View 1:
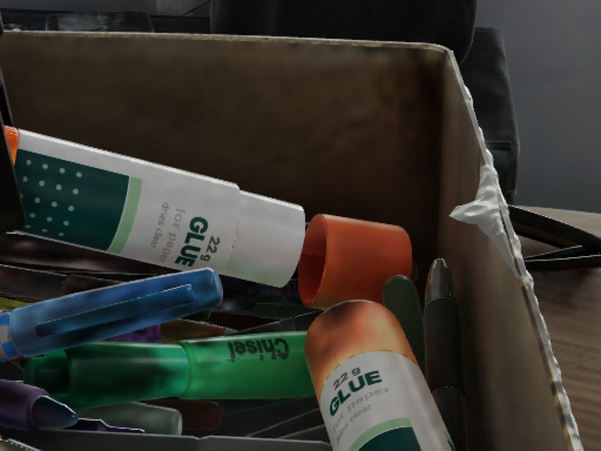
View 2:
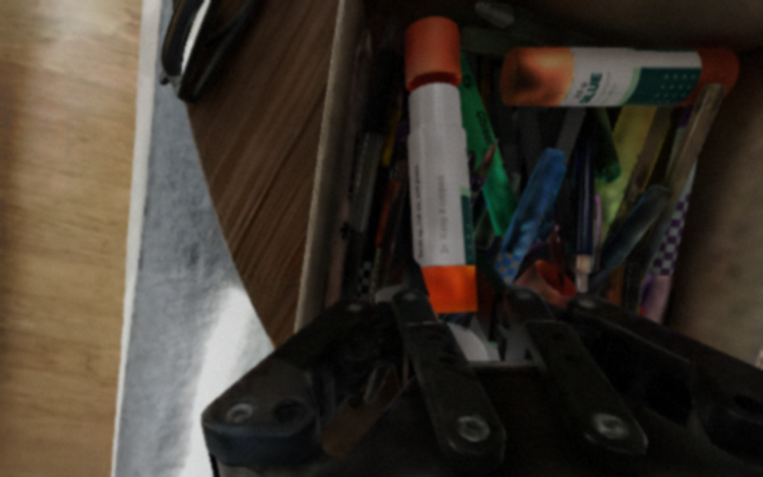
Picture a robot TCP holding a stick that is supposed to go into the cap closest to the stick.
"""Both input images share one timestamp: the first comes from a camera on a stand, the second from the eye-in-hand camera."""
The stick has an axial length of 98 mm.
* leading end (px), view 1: [288, 246]
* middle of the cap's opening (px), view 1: [312, 260]
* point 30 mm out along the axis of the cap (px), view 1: [208, 245]
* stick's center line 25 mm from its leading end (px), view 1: [203, 225]
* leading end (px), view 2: [433, 96]
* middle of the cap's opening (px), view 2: [433, 84]
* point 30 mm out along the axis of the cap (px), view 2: [436, 146]
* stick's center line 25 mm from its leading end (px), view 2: [437, 147]
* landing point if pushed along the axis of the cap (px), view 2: [433, 81]
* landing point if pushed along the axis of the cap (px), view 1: [314, 249]
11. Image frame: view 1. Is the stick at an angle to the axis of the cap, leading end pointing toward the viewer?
no
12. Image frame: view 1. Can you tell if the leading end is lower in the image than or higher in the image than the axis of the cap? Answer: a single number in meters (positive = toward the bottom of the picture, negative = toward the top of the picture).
-0.003
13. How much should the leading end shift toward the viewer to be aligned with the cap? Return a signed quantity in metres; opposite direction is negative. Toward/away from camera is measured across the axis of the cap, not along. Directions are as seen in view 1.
-0.001
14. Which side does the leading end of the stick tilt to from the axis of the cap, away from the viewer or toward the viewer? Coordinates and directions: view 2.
away
